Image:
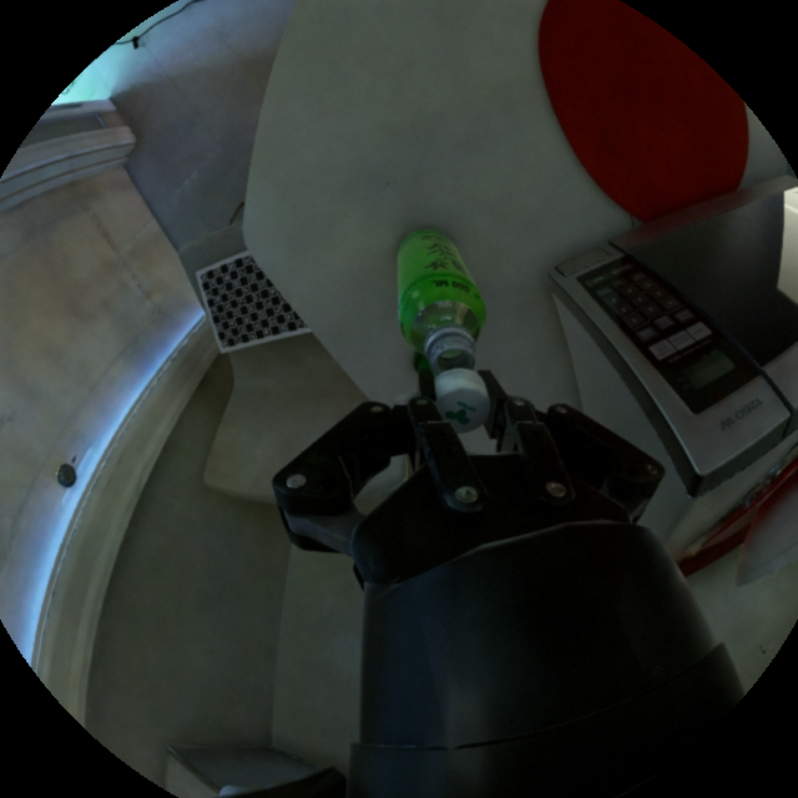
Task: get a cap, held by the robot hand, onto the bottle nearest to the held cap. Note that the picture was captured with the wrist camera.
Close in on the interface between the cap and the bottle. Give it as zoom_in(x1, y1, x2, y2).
zoom_in(370, 300, 520, 450)
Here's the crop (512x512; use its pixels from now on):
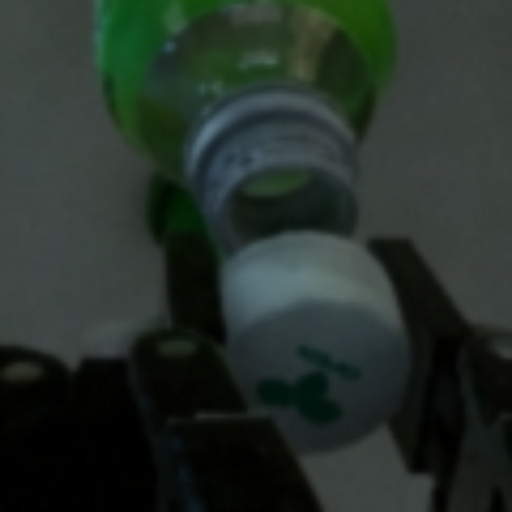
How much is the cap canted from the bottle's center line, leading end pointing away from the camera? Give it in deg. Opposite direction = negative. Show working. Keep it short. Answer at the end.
If it were straight, the cap would be seen about 44° from end-on
It's seen about 37° from end-on
Its tail end leans 44 - 37 = 7° toward the camera, so its leading end points away from the camera
Final answer: +7
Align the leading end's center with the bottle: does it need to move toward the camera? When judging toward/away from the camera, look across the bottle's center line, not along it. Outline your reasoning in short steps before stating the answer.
Leading end at [296, 311], bottle at [286, 221]
Gap along the axis ≈ 26.1 mm
Pushed straight on, it lands at [274, 207]
Its miss has a component of 17.2 px toward the camera
Scale that way ≈ 4.57 px/mm
Offset = 17.2 / 4.57 = 3.8 mm
Final answer: No
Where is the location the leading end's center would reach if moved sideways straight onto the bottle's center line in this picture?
[309, 326]
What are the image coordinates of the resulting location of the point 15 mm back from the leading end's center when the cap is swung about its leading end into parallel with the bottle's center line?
[310, 382]
